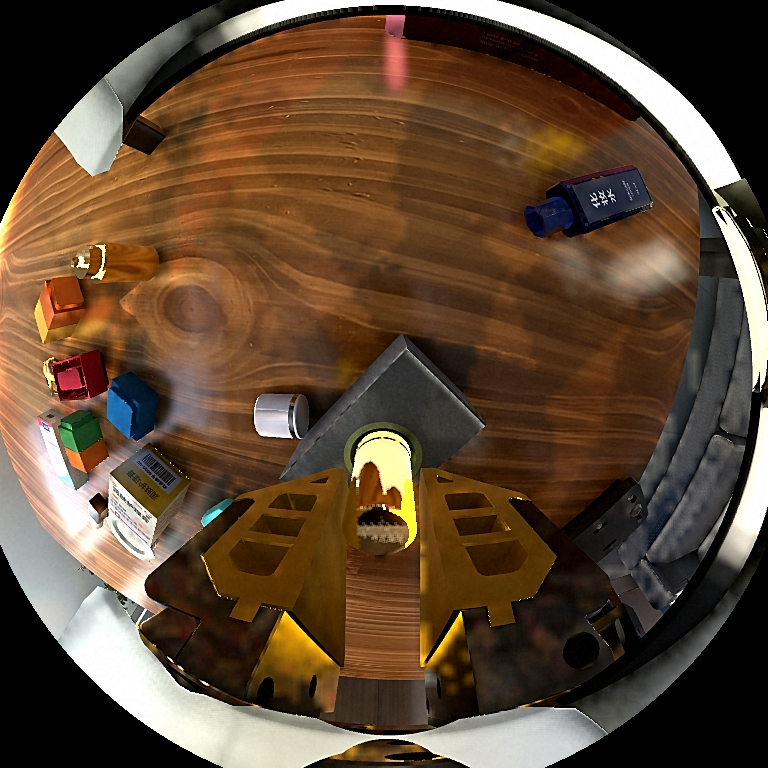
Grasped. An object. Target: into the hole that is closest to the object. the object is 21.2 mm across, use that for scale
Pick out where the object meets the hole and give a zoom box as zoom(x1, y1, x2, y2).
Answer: zoom(310, 350, 510, 550)
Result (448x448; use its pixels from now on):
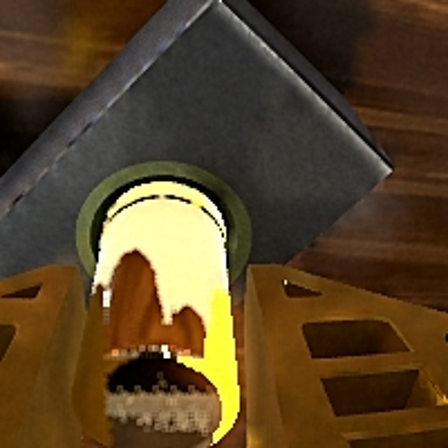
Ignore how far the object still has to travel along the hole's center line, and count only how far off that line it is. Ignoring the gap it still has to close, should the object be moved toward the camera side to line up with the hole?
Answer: No
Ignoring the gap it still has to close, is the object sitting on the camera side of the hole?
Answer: Yes
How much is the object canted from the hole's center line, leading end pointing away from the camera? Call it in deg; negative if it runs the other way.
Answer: -1
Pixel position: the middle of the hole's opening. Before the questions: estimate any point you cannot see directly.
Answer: x=163, y=241
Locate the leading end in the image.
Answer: x=163, y=235
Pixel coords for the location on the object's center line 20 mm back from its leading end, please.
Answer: x=160, y=306
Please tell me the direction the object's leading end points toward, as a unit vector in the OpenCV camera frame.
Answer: [0.02, -0.31, 0.95]
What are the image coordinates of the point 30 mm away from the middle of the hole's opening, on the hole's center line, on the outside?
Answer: x=159, y=354
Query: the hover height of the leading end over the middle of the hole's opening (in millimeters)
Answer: 1.4
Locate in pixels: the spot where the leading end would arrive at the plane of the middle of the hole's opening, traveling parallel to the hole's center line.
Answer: x=164, y=231
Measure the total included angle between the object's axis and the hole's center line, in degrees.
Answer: 1
